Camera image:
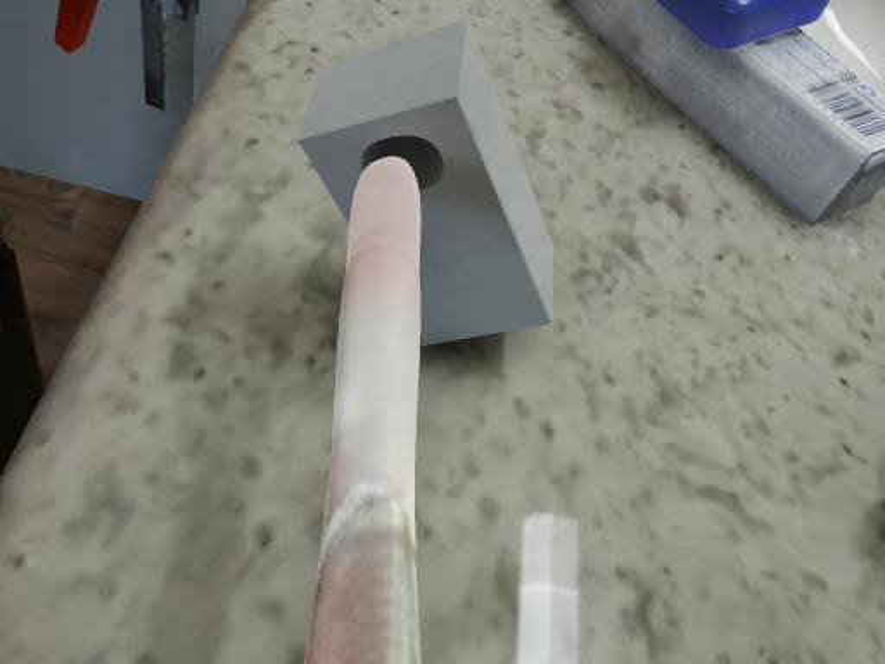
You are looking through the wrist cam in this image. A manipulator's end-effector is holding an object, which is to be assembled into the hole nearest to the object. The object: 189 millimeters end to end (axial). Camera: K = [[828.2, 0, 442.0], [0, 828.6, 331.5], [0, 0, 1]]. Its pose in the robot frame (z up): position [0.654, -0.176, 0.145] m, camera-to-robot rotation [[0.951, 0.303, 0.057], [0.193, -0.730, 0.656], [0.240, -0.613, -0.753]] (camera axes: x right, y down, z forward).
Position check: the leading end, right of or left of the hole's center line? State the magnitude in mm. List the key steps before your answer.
Leading end at (388, 167), hole at (402, 165)
Gap along the axis ≈ 0.7 mm
Pushed straight in, it lands at (388, 165)
Its miss has a component of 13.4 px left
Scale that way ≈ 5.58 px/mm
Offset = 13.4 / 5.58 = 2.4 mm
Answer: left, 2.4 mm
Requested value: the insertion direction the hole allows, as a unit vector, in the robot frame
[-0.10, 0.99, 0.00]
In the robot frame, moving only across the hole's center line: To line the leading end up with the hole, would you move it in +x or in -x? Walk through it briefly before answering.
Move right ≈ 2.4 mm, along [0.99, 0.10, 0.04]
Move away from the camera ≈ -0.6 mm, along [0.04, 0.00, -1.00]
x: 2.4 × 0.99 + -0.6 × 0.04 = 2.4 mm
Answer: +x
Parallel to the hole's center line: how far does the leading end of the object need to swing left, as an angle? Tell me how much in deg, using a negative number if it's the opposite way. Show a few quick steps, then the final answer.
Leading end at (388, 167)
50 mm back along its center line: (376, 379)
If it were straight, that would be at (340, 391)
The difference has a component of 32.8 px right
At about 7.21 px/mm, that's 32.8 / 7.21 = 4.5 mm
Its tail end leans asin(4.5 / 50) = 5° that way, so its leading end points left
Answer: -5
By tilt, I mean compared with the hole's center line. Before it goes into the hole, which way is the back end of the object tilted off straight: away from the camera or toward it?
The back end is tilted 5° toward the camera.
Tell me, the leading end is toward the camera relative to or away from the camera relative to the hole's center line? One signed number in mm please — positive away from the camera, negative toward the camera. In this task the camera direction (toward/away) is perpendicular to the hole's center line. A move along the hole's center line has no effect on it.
0.6
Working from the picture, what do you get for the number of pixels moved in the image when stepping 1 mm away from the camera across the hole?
4.4
